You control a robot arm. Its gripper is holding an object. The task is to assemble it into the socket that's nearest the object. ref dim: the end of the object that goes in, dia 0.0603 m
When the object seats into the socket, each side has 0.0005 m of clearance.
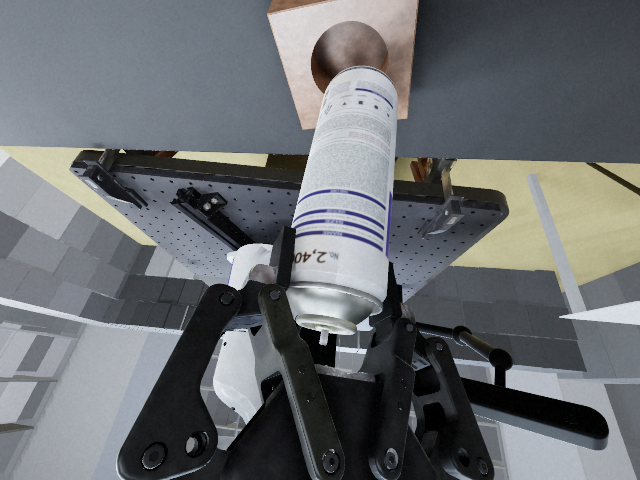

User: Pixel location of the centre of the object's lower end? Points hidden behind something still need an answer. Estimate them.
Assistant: [360, 101]
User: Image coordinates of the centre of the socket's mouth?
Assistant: [348, 67]
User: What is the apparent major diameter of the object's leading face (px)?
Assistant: 72
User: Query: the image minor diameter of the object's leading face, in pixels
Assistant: 66
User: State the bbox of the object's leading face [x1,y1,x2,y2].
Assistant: [325, 65, 396, 130]
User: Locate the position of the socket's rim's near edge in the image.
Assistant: [351, 20]
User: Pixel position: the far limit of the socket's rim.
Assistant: [347, 103]
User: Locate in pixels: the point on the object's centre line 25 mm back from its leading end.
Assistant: [357, 123]
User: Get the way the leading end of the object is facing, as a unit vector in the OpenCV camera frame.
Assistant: [0.17, -0.89, 0.43]
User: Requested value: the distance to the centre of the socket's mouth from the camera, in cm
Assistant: 25.0 cm
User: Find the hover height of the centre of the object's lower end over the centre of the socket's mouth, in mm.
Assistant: 16.2
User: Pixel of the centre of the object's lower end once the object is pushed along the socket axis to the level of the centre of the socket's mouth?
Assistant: [360, 89]
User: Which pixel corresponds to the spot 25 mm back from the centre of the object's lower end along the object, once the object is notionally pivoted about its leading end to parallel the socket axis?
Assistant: [359, 122]
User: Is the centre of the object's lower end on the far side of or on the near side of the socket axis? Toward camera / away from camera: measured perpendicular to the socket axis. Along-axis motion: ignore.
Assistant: Far side
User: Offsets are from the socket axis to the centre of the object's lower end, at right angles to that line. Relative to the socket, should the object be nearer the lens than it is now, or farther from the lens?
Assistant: Nearer
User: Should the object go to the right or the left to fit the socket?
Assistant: It should go to the left.
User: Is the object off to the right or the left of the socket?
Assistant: It's off to the right.
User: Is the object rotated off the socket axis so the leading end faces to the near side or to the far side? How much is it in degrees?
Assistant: 2 deg to the near side
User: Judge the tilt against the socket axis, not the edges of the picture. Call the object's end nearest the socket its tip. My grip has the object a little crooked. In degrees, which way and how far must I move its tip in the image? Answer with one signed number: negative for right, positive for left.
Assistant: 4°
